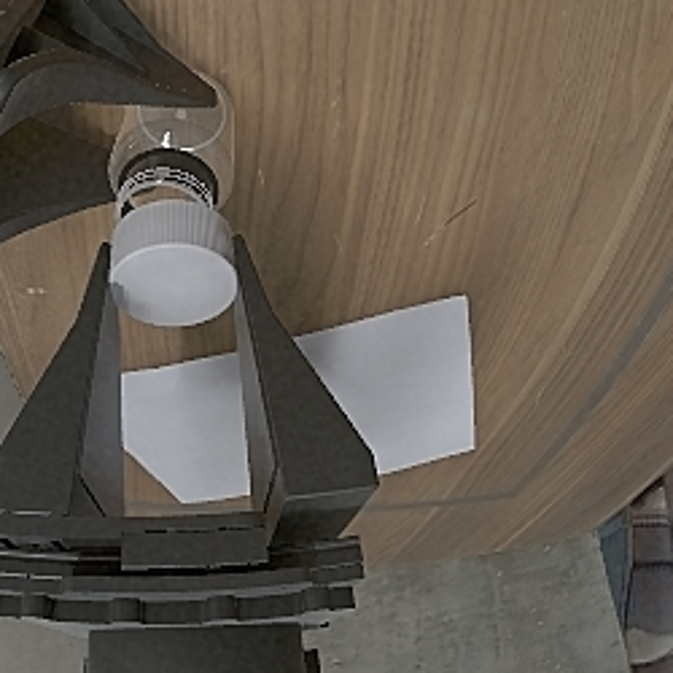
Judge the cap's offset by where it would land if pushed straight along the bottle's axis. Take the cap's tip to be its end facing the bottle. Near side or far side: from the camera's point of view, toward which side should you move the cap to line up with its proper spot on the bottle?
Far side

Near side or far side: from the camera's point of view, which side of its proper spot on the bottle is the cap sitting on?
Near side

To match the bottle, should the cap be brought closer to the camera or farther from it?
Farther

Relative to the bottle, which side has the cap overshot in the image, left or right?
Right

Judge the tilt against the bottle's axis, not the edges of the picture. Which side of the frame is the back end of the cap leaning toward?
Right

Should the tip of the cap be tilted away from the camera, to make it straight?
Yes

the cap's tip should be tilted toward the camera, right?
no
